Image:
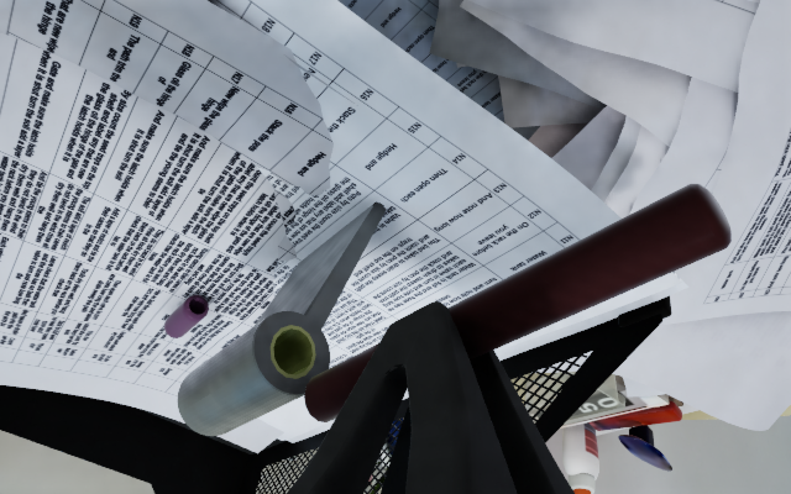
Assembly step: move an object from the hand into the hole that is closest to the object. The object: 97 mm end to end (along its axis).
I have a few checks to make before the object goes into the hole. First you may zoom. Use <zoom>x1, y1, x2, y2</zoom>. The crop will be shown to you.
<zoom>200, 244, 450, 494</zoom>
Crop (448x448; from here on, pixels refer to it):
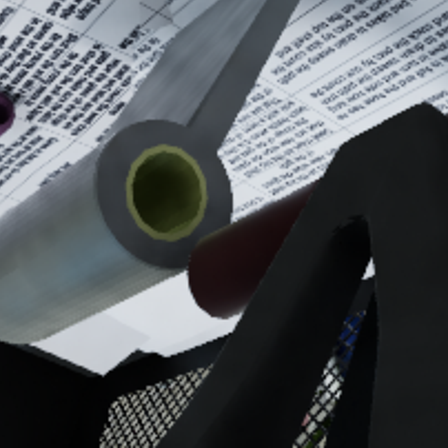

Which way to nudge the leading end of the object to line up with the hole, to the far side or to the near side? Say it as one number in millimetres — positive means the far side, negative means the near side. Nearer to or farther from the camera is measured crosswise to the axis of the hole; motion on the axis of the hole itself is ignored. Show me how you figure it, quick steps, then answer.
Leading end at [212, 279], hole at [167, 192]
Gap along the axis ≈ 7.1 mm
Pushed straight in, it lands at [186, 291]
Its miss has a component of 27.4 px to the near side
Scale that way ≈ 6.11 px/mm
Offset = 27.4 / 6.11 = 4.5 mm
Final answer: 4.5

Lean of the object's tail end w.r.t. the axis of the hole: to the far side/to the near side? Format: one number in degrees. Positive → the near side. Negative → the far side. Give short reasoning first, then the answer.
If it were straight, the object would be seen about 33° from end-on
It's seen about 43° from end-on
Its tail end leans 43 - 33 = 10° to the far side, so its leading end points to the near side
Final answer: -10

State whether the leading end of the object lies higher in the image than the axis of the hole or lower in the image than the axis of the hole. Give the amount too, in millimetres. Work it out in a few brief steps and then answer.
Leading end at [212, 279], hole at [167, 192]
Gap along the axis ≈ 7.1 mm
Pushed straight in, it lands at [186, 291]
Its miss has a component of 96.6 px toward the bottom of the picture
Scale that way ≈ 7.1 px/mm
Offset = 96.6 / 7.1 = 13.6 mm
Final answer: 13.6 mm lower
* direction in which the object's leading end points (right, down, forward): [-0.70, 0.44, 0.56]
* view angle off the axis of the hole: 33 degrees
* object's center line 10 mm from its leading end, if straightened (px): [251, 261]
